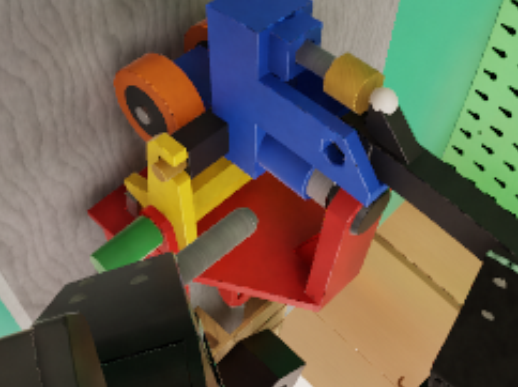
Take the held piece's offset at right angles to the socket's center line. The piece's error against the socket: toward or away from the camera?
Toward
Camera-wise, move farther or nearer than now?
Farther
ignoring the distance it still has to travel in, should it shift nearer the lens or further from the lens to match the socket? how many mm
further from the lens, 3.6 mm
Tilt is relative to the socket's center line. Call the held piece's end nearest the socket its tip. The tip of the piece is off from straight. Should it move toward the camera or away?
toward
